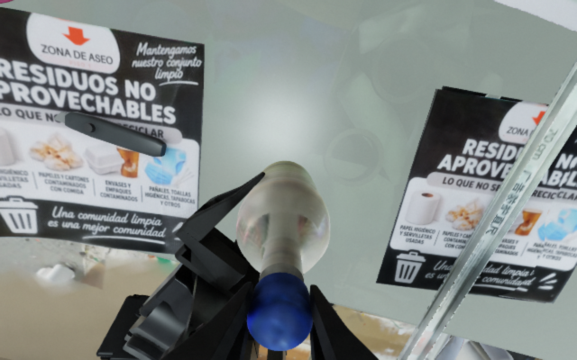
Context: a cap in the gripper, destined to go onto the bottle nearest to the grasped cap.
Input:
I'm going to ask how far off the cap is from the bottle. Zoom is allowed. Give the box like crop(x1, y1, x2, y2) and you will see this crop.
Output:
crop(220, 230, 350, 360)
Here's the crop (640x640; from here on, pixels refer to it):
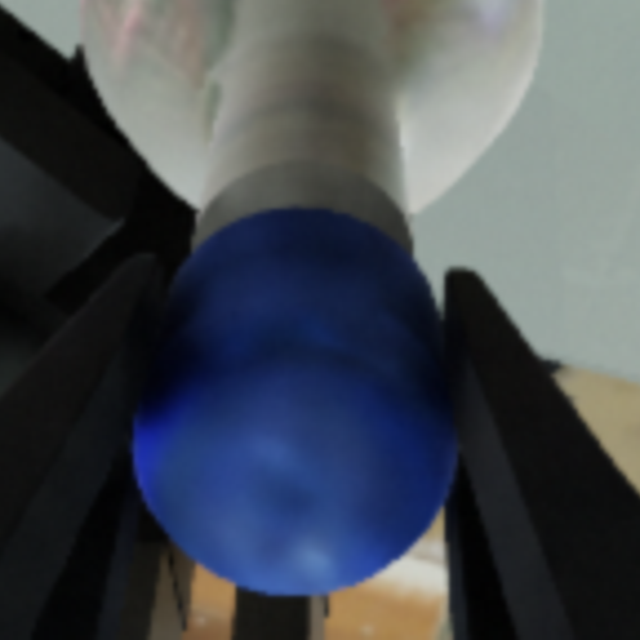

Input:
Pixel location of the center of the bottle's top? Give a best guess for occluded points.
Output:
(302, 256)

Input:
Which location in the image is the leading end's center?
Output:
(301, 334)

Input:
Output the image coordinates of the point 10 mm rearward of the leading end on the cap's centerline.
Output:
(296, 418)

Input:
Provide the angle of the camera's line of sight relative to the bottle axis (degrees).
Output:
43

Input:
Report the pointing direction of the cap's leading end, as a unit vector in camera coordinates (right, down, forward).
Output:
[0.01, -0.15, 0.99]

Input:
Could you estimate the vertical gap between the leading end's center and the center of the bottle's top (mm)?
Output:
8

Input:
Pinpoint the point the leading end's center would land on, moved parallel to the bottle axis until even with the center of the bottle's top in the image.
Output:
(303, 273)

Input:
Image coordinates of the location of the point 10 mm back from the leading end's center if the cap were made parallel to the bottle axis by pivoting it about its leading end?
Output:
(297, 428)

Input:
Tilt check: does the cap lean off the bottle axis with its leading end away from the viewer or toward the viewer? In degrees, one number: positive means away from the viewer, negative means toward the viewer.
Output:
6

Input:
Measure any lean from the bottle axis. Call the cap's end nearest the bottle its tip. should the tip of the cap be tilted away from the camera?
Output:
no

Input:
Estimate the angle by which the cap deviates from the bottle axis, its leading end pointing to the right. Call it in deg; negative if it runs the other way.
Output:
1

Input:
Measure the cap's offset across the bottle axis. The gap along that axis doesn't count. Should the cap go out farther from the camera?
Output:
No
